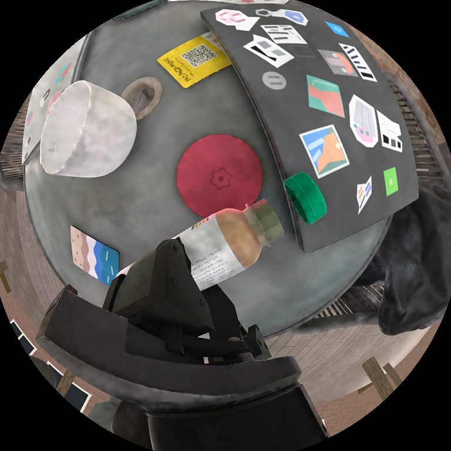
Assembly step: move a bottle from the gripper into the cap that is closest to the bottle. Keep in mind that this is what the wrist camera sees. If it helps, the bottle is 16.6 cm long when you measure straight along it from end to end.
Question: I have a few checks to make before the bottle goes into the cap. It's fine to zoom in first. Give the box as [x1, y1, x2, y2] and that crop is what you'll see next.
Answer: [170, 120, 360, 310]
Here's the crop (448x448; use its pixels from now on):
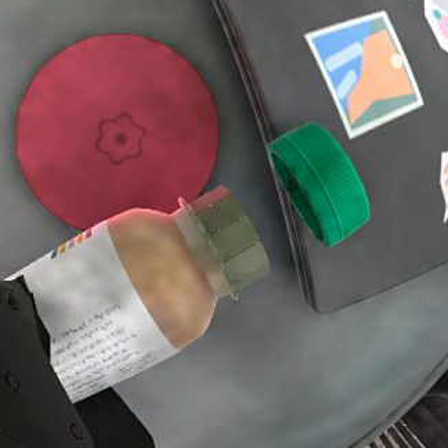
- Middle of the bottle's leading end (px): (244, 228)
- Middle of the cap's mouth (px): (297, 196)
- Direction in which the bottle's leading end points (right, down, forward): [0.86, -0.49, -0.12]

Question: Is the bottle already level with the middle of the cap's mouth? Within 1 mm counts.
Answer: No
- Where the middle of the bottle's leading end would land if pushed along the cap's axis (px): (296, 197)

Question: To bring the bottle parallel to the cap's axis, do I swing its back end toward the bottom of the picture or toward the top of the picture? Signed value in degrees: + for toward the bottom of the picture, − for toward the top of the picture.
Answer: 0

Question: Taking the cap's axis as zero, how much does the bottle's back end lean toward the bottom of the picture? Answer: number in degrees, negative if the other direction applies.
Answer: 0

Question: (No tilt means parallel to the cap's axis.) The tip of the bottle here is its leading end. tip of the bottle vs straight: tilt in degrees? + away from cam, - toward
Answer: +10°

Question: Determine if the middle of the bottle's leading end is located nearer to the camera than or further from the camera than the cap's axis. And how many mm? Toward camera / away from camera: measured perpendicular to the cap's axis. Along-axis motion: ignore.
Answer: Can't tell exactly from this view: probably between 7.0 mm nearer and 8.0 mm further. A closer look or another angle would help.
